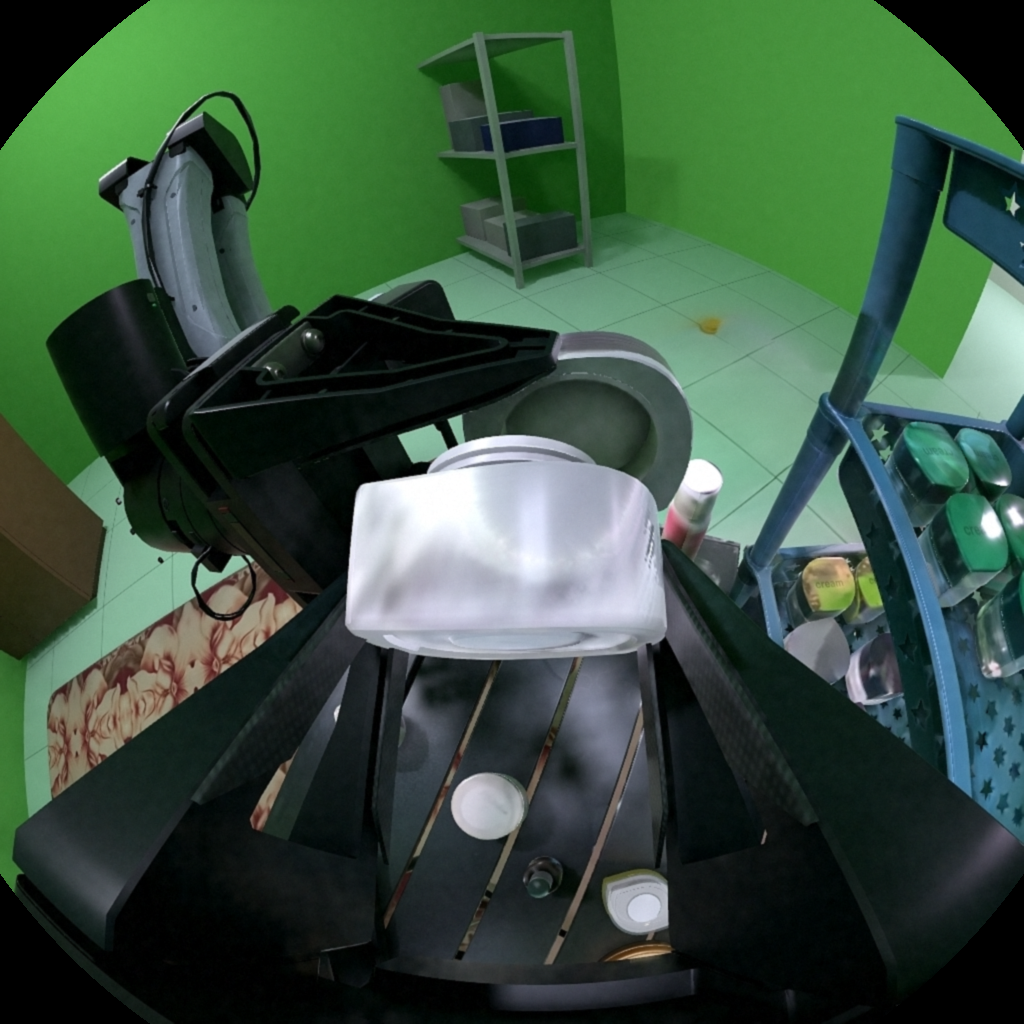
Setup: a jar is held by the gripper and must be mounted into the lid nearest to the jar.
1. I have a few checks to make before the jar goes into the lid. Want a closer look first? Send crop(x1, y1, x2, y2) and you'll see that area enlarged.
crop(290, 280, 720, 710)
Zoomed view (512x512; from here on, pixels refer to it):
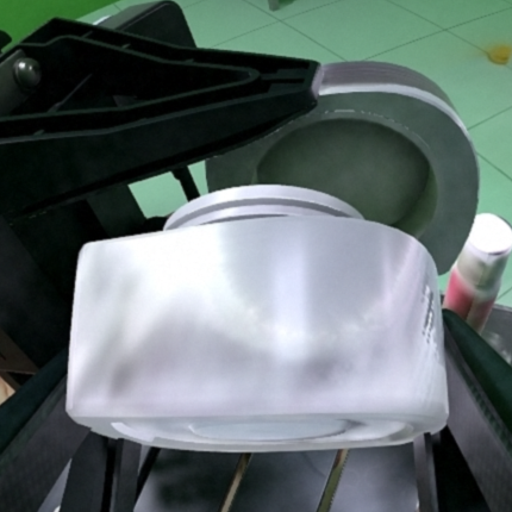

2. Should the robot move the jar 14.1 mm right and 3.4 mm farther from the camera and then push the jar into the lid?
Not yet. Tilt the jar's tail end 5.2° left and 19.5° closer to the camera, pivoting on its leading end. Then make that move, and slide it straight in.
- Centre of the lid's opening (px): (344, 202)
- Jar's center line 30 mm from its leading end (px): (267, 419)
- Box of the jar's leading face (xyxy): [162, 184, 370, 284]
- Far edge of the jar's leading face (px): (267, 285)
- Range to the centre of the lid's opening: 10.4 cm
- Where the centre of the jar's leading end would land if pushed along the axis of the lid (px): (274, 184)
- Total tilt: 20.2°
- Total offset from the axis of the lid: 14.5 mm
